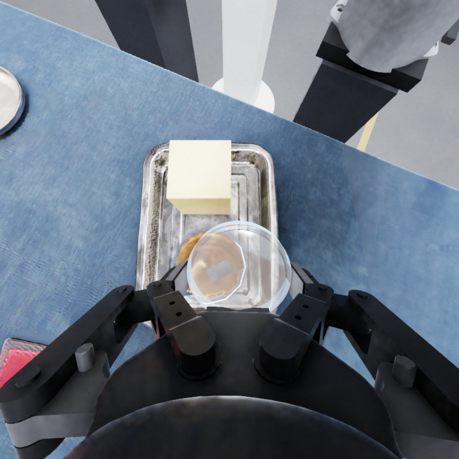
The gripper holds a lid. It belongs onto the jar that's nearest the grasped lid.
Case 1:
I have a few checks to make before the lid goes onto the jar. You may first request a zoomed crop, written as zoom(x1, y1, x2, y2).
zoom(120, 170, 320, 370)
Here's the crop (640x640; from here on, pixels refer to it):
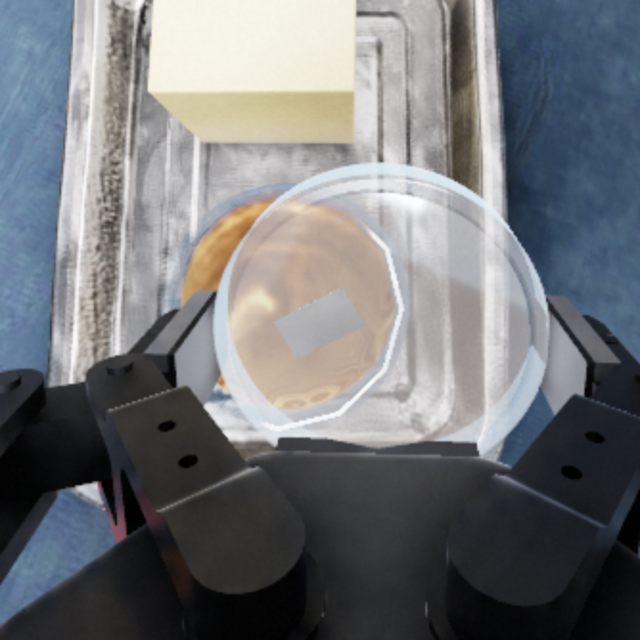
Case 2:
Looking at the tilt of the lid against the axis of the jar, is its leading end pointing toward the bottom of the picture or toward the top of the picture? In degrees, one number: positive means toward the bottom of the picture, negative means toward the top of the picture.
-20.8
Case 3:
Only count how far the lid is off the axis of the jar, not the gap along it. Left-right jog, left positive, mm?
28 mm
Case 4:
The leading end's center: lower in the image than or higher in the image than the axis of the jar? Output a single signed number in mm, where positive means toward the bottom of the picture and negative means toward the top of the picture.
1
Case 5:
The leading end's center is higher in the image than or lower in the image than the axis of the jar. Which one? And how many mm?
Lower, 1 mm
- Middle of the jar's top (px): (284, 305)
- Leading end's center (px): (378, 314)
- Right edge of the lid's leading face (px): (535, 319)
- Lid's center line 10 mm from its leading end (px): (378, 331)
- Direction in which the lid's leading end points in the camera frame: [0.06, -0.21, 0.97]
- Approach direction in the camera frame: [-0.02, 0.15, 0.99]
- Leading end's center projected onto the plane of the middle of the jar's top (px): (373, 307)
